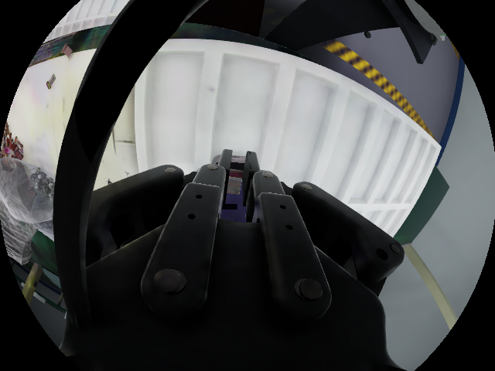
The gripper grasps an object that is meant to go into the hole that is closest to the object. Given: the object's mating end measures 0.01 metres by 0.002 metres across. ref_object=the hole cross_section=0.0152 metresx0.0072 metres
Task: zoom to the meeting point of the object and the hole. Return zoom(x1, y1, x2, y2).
zoom(190, 130, 290, 230)
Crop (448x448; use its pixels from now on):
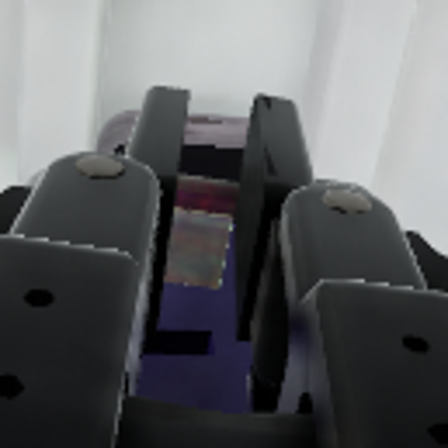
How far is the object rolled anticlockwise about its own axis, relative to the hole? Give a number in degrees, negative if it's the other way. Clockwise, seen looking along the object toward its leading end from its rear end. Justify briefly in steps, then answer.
Across its leading end, its midline runs from (162, 279) to (219, 287)
Matched to the hole, that would run from (162, 281) to (219, 284)
So it's rolled about 7° clockwise
Answer: -7
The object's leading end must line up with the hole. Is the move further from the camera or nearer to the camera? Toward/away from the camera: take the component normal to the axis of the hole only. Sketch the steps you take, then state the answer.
Leading end at (191, 283), hole at (171, 341)
Gap along the axis ≈ 11.7 mm
Pushed straight in, it lands at (183, 335)
Its miss has a component of 8.4 px further from the camera
Scale that way ≈ 3.42 px/mm
Offset = 8.4 / 3.42 = 2.5 mm
Answer: nearer
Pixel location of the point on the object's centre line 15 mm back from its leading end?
(204, 208)
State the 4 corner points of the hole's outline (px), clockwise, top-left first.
(129, 327), (211, 330), (216, 356), (130, 353)
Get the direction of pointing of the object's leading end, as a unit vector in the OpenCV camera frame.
[-0.19, 0.84, 0.51]
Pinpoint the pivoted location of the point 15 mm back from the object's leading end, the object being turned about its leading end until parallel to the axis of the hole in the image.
(202, 208)
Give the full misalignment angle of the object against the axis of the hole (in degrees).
1
